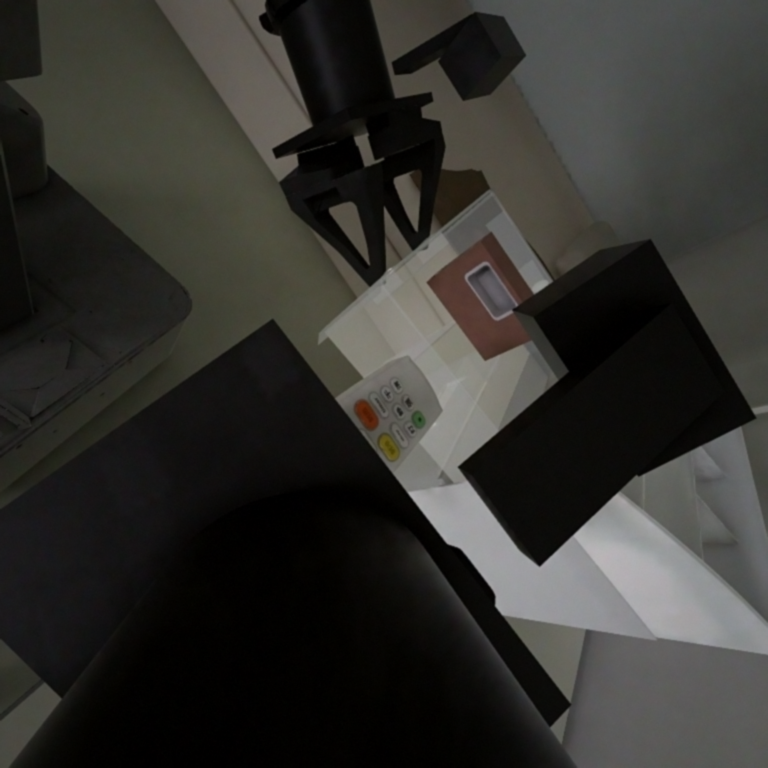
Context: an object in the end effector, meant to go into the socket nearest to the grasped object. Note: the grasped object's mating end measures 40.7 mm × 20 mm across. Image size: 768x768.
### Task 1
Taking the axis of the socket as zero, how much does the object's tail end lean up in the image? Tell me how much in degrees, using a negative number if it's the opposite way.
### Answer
-5

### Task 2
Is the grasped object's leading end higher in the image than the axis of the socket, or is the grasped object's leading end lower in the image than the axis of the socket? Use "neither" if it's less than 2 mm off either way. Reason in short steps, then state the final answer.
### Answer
Leading end at [419, 383], socket at [491, 292]
Gap along the axis ≈ 130.2 mm
Pushed straight in, it lands at [488, 290]
Its miss has a component of 1.1 px up in the image
Scale that way ≈ 1.17 px/mm
Offset = 1.1 / 1.17 = 0.9 mm
So: neither

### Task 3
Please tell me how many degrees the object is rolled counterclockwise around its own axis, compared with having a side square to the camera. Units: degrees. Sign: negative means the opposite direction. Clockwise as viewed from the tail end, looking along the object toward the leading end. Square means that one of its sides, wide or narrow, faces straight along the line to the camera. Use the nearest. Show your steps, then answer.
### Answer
Across its leading end, its midline runs from [406, 363] to [431, 402]
Square to the camera, that would run from [402, 365] to [436, 400]
So it's rolled about 19° clockwise
So: -19

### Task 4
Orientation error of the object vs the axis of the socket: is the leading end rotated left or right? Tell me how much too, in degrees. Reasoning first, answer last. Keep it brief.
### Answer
Leading end at [419, 383]
30 mm back along its center line: [385, 415]
If it were straight, that would be at [394, 416]
The difference has a component of 10.6 px left
At about 1.81 px/mm, that's 10.6 / 1.81 = 5.9 mm
Its tail end leans asin(5.9 / 30) = 11° that way, so its leading end points right
So: Right, 11°

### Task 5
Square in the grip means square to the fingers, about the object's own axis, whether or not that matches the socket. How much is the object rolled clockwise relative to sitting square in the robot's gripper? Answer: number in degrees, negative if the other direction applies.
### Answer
6

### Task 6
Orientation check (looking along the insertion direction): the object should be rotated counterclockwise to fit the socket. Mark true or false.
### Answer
True
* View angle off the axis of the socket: 28°
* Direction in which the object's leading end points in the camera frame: [0.65, -0.56, 0.51]
